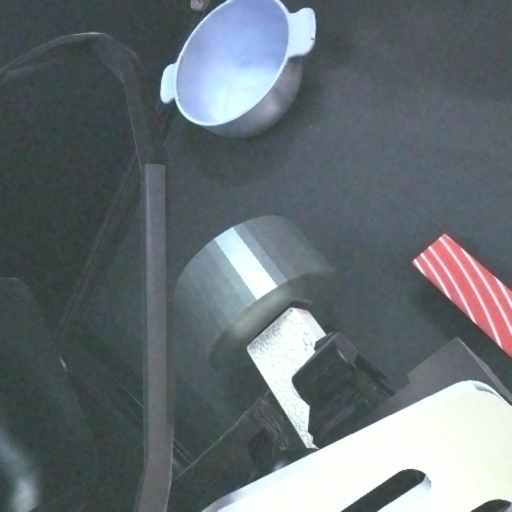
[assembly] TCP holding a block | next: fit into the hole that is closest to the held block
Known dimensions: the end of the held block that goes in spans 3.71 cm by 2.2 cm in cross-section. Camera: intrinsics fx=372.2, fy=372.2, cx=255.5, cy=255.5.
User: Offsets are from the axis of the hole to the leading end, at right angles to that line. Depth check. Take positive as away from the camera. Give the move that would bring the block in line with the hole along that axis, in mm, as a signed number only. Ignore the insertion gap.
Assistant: +6
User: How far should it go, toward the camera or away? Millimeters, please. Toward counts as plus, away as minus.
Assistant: -6 mm
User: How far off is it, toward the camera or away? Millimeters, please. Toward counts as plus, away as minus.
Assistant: +6 mm
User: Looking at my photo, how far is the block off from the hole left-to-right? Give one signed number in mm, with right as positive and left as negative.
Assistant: -2 mm
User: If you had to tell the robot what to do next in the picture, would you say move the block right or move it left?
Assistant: I'd say move it right.
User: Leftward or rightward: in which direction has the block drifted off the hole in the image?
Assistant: Leftward
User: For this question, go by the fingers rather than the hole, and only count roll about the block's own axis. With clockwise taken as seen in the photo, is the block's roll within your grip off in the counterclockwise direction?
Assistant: No
